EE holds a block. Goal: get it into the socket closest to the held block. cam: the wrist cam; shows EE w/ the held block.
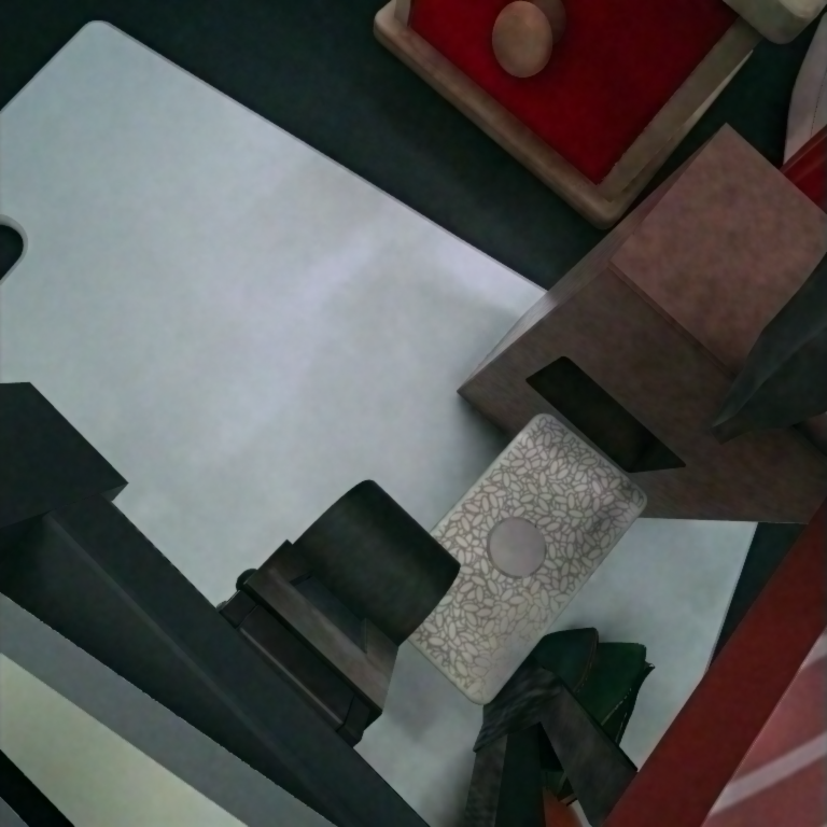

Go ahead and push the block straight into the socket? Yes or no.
No. Twist the block 11° clockwise, as seen from its rear end. Move the block 3.3 mm left and 9.8 mm towards the camera. Then push it straight in.
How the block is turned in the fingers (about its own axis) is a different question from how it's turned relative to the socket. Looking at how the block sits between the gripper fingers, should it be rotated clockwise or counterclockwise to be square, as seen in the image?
Clockwise
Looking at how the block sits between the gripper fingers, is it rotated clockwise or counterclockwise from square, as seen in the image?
Counterclockwise
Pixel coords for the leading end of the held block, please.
[583, 458]
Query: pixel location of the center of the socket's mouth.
[599, 419]
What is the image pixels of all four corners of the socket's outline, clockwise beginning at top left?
[523, 380], [564, 354], [689, 466], [627, 473]
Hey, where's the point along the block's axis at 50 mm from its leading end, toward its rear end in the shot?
[478, 588]
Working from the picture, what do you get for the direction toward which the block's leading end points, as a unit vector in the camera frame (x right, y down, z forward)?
[0.67, -0.71, 0.23]
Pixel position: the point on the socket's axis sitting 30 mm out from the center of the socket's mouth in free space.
[539, 498]
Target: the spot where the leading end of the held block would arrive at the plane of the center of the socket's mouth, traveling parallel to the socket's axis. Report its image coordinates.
[599, 437]
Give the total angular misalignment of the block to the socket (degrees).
2°
